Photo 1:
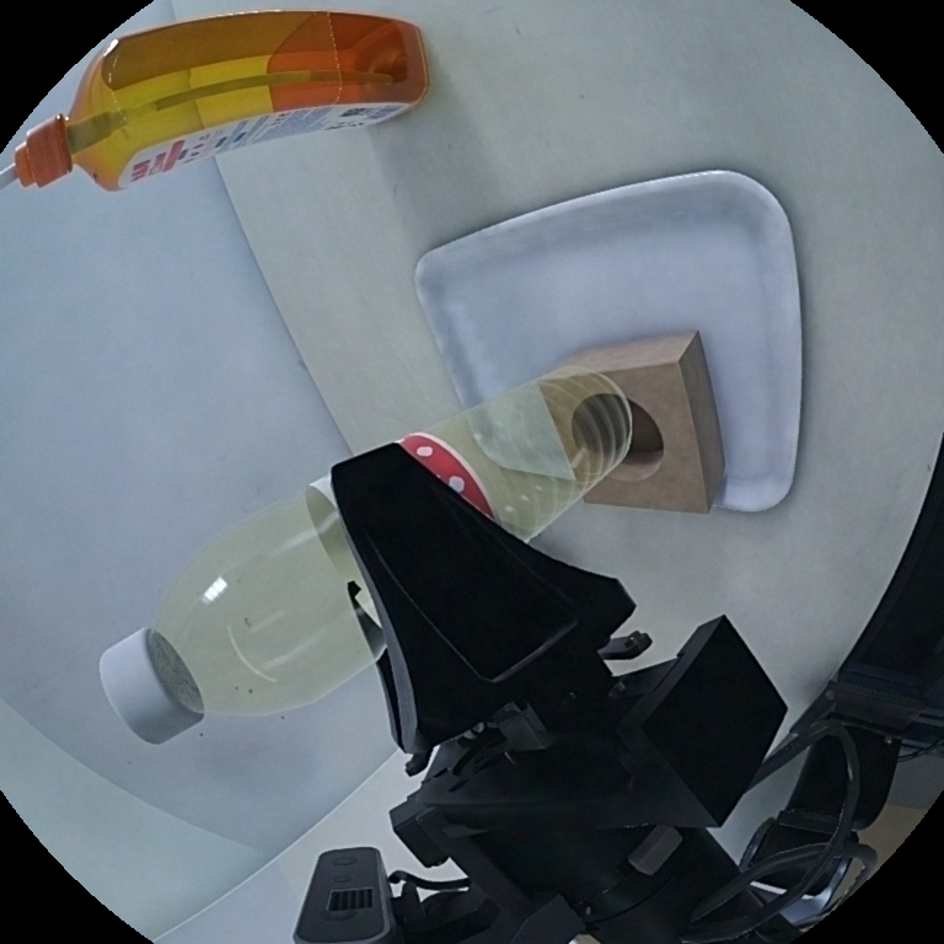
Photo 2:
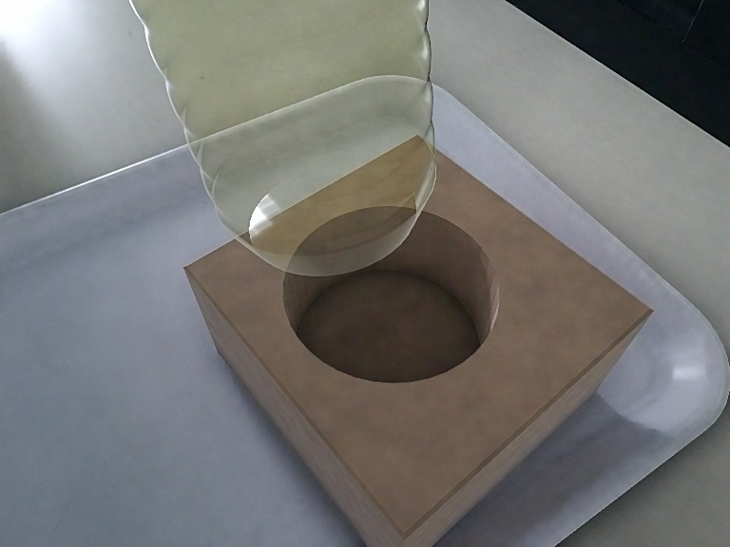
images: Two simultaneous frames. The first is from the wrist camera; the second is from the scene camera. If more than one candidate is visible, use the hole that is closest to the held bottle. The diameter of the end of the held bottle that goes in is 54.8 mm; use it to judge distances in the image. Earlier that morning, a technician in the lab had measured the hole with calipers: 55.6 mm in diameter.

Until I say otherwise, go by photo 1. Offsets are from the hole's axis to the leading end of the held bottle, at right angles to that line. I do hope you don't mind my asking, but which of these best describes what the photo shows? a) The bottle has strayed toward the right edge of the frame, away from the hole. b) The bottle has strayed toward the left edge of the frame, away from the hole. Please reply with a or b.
b

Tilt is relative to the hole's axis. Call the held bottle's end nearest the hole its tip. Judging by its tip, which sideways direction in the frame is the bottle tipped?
Right

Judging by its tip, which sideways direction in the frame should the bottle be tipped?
Left

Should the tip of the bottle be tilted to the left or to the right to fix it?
The tip should be tilted to the left.

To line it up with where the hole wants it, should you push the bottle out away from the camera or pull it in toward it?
Push out

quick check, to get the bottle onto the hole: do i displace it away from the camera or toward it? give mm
away from the camera, 12 mm

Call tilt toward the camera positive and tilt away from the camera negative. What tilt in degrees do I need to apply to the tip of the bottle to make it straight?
+5°

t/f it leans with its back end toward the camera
true

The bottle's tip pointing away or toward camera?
away
